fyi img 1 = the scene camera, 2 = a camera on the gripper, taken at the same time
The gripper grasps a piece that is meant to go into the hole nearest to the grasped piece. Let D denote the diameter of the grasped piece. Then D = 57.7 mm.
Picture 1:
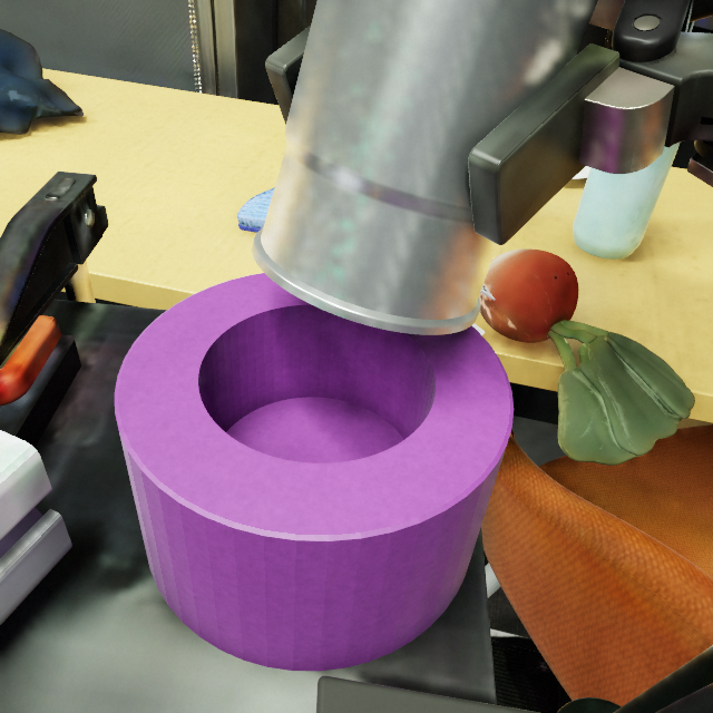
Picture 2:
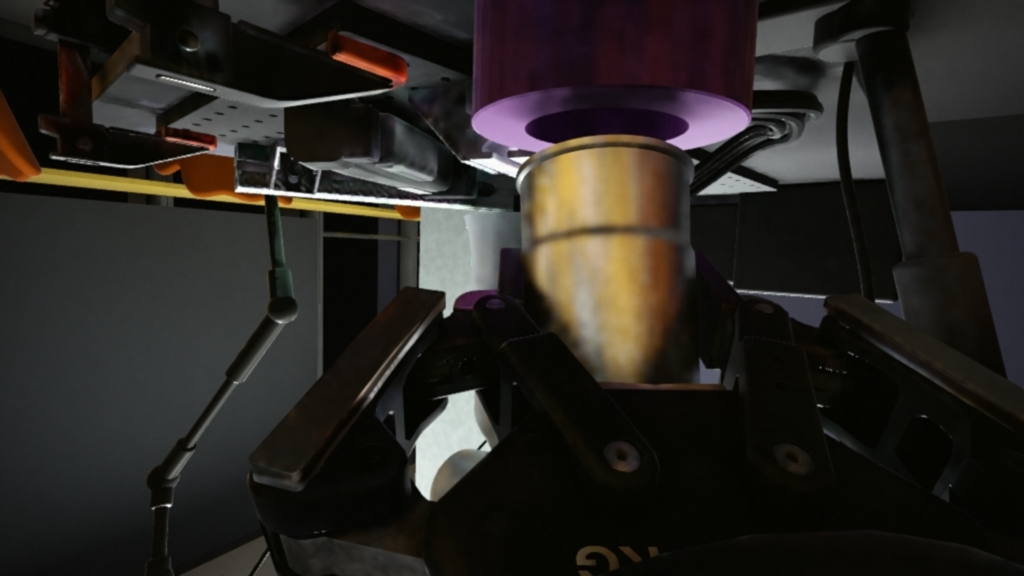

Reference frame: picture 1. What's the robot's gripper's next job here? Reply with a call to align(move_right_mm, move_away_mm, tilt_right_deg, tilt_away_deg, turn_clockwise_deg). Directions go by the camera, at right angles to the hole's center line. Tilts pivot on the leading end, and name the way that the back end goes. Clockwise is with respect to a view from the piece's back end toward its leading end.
align(-10.2, -15.0, -12, -12, 0)
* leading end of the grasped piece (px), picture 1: [367, 275]
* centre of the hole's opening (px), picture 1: [318, 373]
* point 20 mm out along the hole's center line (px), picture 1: [321, 308]
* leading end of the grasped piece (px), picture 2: [602, 179]
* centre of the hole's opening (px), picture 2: [604, 130]
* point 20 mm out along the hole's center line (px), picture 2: [602, 186]
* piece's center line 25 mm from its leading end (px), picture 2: [603, 251]
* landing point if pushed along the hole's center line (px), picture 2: [604, 117]
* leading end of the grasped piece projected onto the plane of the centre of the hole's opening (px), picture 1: [361, 339]
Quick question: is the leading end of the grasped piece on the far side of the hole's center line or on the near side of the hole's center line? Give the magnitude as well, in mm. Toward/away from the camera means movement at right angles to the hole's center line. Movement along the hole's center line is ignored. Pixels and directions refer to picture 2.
18.1 mm to the near side
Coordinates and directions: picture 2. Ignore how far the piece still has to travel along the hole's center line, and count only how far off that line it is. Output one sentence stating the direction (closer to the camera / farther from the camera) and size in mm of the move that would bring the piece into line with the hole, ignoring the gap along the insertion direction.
Move it 18.1 mm farther from the camera.
